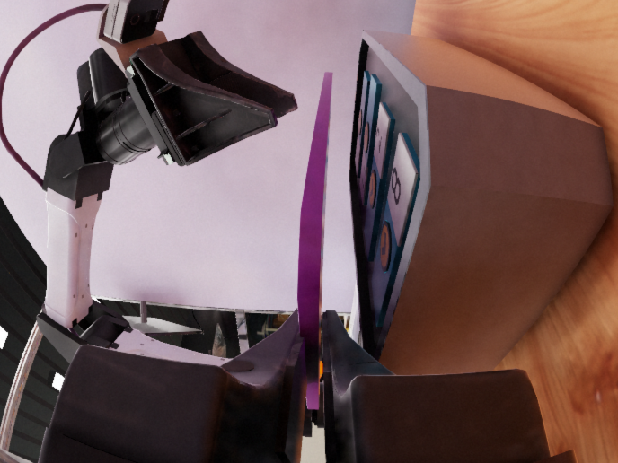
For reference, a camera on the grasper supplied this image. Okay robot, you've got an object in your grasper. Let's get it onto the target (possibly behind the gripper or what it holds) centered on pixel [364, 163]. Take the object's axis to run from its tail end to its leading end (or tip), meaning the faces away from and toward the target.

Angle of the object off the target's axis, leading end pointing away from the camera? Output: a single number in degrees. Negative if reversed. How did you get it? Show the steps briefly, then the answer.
If it were straight, the object would be seen about 90° from end-on
It's seen about 90° from end-on
Its tail end leans 90 - 90 = 0°
Answer: 0
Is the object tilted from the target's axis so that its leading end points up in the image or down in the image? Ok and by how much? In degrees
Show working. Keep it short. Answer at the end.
Leading end at (324, 213)
10 mm back along its center line: (307, 212)
If it were straight, that would be at (307, 212)
The difference has a component of 0.2 px up in the image
At about 1.67 px/mm, that's 0.2 / 1.67 = 0.1 mm
Its tail end leans asin(0.1 / 10) = 1° that way, so its leading end points down in the image
Answer: down, 1°
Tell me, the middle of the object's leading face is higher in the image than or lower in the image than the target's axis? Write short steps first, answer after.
Leading end at (324, 213), target at (364, 163)
Gap along the axis ≈ 20.1 mm
Pushed straight on, it lands at (358, 214)
Its miss has a component of 50.8 px down in the image
Scale that way ≈ 1.76 px/mm
Offset = 50.8 / 1.76 = 28.9 mm
Answer: lower
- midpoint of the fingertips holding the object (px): (315, 305)
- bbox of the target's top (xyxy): [348, 27, 448, 400]
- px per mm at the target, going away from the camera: 0.3
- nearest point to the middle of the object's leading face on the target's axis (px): (326, 162)
